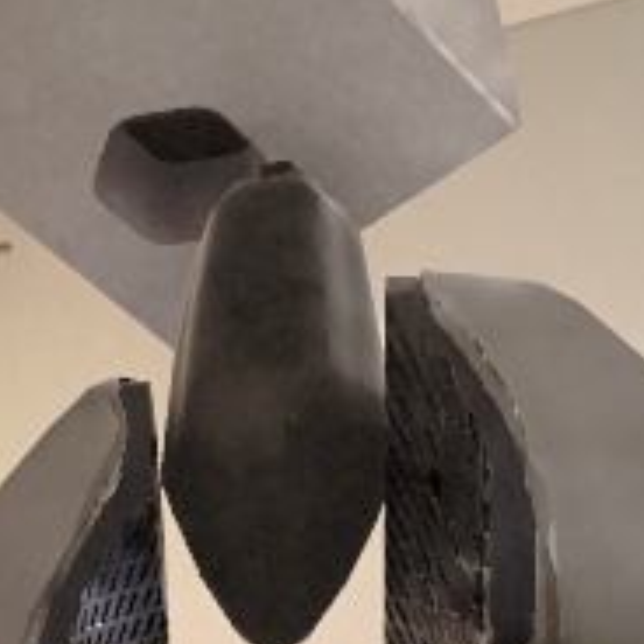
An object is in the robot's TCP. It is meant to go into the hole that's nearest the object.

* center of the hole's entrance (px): (180, 178)
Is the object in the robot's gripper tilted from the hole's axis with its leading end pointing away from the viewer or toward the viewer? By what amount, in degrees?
1 degree away
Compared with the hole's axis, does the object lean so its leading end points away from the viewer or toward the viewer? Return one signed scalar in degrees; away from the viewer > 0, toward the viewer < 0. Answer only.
1
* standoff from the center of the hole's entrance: 4.3 mm
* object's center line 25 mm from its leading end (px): (277, 345)
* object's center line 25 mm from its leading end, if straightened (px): (276, 348)
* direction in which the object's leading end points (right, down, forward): [0.04, -0.60, 0.80]
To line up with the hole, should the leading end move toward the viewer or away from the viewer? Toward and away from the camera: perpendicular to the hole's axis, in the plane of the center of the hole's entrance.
away
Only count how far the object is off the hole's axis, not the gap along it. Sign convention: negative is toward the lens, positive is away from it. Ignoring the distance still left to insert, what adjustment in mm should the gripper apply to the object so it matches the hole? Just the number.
3.7
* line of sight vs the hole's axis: 38 degrees
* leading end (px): (279, 181)
